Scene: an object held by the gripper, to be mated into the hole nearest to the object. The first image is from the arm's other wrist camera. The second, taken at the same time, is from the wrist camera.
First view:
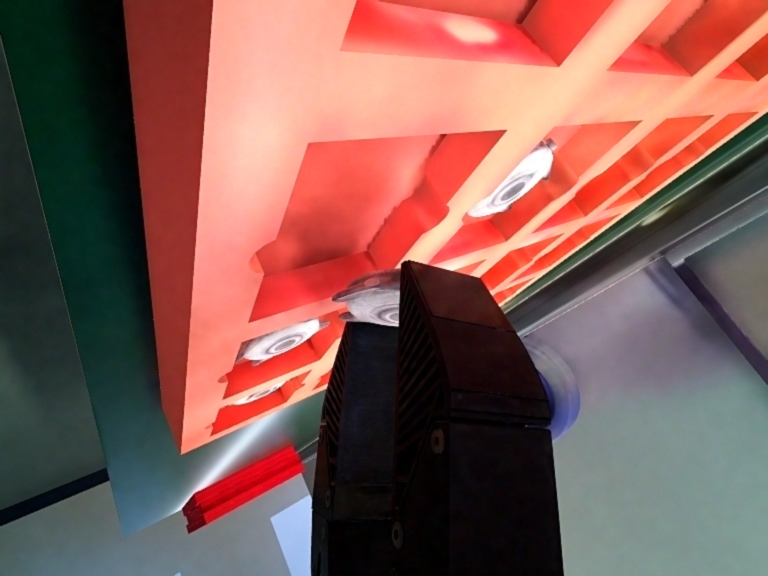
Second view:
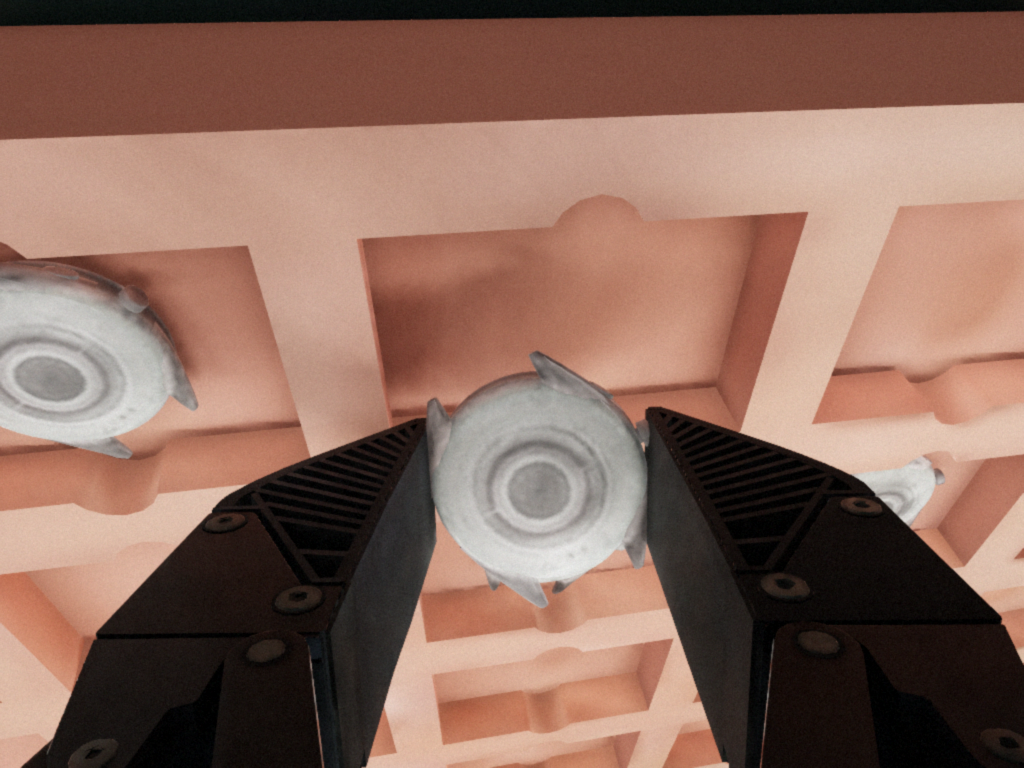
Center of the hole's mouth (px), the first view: (361, 237)
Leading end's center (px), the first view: (407, 288)
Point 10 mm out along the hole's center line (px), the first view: (375, 263)
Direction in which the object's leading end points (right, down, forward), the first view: [0.03, -0.94, 0.35]
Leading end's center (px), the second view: (538, 468)
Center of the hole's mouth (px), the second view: (582, 351)
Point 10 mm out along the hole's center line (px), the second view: (594, 384)
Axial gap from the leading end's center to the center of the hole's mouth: 17 mm
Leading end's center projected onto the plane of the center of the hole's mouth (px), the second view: (522, 410)
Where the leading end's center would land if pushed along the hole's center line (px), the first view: (385, 249)
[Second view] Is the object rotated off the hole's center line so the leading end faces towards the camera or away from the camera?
Away
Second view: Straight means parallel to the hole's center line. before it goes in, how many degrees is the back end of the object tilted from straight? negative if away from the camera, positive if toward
+29°
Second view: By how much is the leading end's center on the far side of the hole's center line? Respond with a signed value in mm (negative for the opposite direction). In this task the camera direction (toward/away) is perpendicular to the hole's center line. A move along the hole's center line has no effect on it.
11
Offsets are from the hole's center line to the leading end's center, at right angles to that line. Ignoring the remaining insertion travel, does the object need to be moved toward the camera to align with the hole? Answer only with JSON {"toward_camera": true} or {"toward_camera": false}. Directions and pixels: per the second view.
{"toward_camera": true}
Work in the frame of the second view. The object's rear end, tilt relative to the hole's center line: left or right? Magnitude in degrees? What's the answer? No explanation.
Left, 4°
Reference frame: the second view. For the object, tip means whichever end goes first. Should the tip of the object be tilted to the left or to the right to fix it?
The tip should be tilted to the left.
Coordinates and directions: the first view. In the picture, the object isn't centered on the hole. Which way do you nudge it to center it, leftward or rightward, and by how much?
Leftward, 5 mm
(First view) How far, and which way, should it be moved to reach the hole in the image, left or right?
5 mm left
